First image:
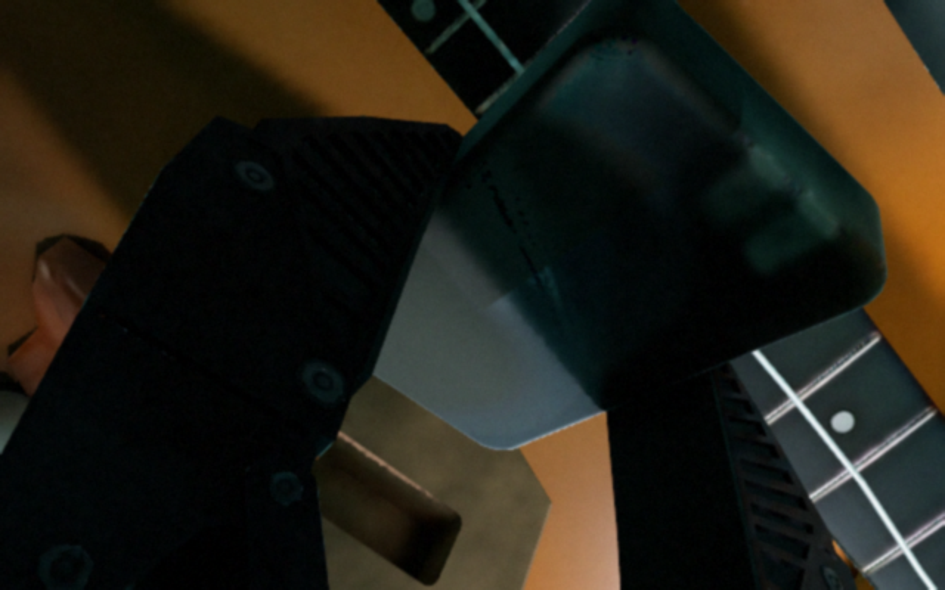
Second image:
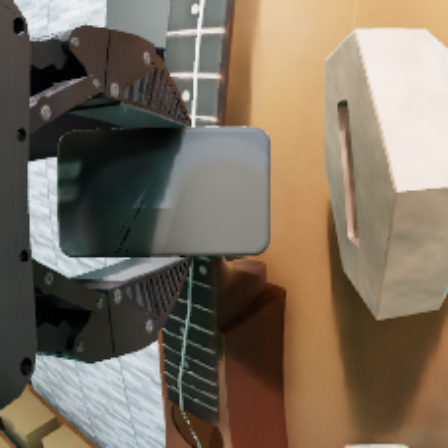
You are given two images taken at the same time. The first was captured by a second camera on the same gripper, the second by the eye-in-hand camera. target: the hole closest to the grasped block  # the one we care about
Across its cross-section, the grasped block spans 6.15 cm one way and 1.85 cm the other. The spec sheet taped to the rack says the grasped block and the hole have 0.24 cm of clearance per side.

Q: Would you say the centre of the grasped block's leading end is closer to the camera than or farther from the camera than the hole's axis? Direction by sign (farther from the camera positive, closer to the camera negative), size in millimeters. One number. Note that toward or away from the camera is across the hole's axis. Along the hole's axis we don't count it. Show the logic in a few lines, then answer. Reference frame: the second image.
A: The second image: leading end at (269, 191), hole at (348, 173)
The first image: leading end at (415, 369), hole at (353, 486)
Let g be the gap along the axis, d the offset away from the second image's camera, and s the offset downward in the second image
s ≈ 4.6 mm
In the second image it looks 39.0 mm out along the axis: 0.98 g + 0.21 d = 39.0
In the first image it looks 30.2 mm out along the axis: 0.45 g + 0.83 d - 0.34 s = 30.2
Solving: g = 35.7 mm, d = 18.9 mm
Answer: 18.9
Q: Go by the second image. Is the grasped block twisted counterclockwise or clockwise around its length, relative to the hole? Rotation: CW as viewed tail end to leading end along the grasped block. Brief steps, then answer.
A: Across its leading end, its midline runs from (269, 247) to (269, 135)
Matched to the hole, that would run from (268, 245) to (270, 135)
So it's rolled about 7° counterclockwise
Answer: Counterclockwise
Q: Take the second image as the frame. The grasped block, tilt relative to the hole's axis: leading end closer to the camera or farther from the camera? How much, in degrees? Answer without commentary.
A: Farther, 4°
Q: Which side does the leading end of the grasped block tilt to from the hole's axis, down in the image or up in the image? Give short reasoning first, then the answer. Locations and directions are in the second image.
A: Leading end at (269, 191)
50 mm back along its center line: (166, 192)
If it were straight, that would be at (168, 204)
The difference has a component of 12.4 px up in the image
At about 2.05 px/mm, that's 12.4 / 2.05 = 6.0 mm
Its tail end leans asin(6.0 / 50) = 7° that way, so its leading end points down in the image
Answer: Down
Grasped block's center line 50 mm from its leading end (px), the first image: (536, 288)
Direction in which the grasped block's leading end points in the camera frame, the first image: [-0.55, 0.41, 0.73]
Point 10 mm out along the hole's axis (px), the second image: (326, 175)
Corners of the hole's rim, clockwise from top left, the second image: (336, 102), (347, 98), (359, 249), (348, 237)
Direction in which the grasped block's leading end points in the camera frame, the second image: [0.98, -0.01, 0.21]
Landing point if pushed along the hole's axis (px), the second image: (341, 183)
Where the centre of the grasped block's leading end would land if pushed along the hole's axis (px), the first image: (364, 423)
